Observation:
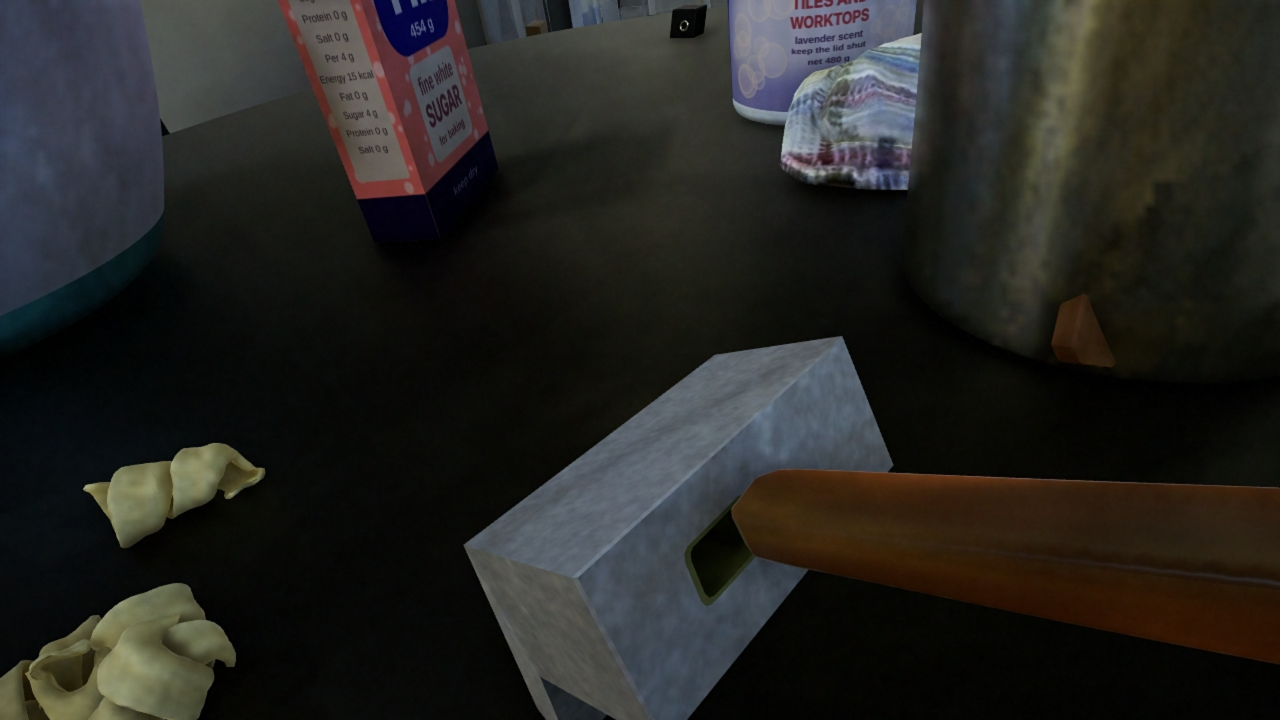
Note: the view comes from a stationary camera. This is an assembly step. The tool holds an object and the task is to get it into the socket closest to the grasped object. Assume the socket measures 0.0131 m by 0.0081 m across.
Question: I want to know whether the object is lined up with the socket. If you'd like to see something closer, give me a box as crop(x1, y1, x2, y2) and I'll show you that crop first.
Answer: crop(610, 220, 1080, 690)
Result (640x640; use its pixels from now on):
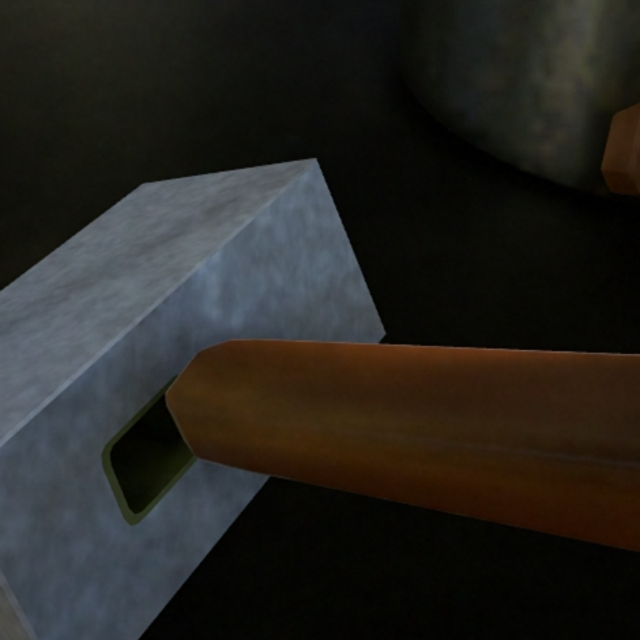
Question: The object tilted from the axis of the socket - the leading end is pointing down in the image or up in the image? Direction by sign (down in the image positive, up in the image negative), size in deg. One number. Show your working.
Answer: Leading end at (190, 394)
20 mm back along its center line: (374, 417)
If it were straight, that would be at (372, 414)
The difference has a component of 3.4 px down in the image
At about 12.54 px/mm, that's 3.4 / 12.54 = 0.3 mm
Its back end leans asin(0.3 / 20) = 1° that way, so its leading end points up in the image
=> -1
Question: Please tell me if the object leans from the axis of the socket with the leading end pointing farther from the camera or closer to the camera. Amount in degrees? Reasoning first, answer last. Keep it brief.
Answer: Leading end at (190, 394)
20 mm back along its center line: (374, 417)
If it were straight, that would be at (372, 414)
The difference has a component of 2.7 px farther from the camera
At about 7.07 px/mm, that's 2.7 / 7.07 = 0.4 mm
Its back end leans asin(0.4 / 20) = 1° that way, so its leading end points closer to the camera
=> Closer, 1 deg
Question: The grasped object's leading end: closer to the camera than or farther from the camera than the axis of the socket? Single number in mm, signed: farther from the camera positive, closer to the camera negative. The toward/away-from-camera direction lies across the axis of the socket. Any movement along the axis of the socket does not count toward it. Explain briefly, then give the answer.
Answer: Leading end at (190, 394), socket at (157, 447)
Gap along the axis ≈ 6.1 mm
Pushed straight in, it lands at (146, 389)
Its miss has a component of 17.3 px closer to the camera
Scale that way ≈ 6.86 px/mm
Offset = 17.3 / 6.86 = 2.5 mm
=> -2.5
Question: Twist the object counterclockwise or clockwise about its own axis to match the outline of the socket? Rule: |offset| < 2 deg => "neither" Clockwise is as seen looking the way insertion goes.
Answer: Clockwise
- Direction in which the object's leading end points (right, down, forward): [-0.62, 0.08, 0.78]
